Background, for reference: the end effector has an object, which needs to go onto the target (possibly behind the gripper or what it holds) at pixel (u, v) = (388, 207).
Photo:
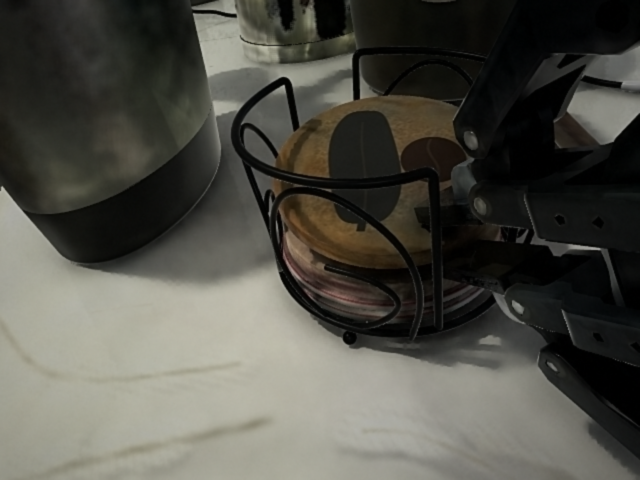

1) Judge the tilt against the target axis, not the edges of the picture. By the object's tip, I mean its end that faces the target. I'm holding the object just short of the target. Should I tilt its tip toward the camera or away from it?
Toward the camera.
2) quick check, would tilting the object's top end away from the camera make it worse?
no
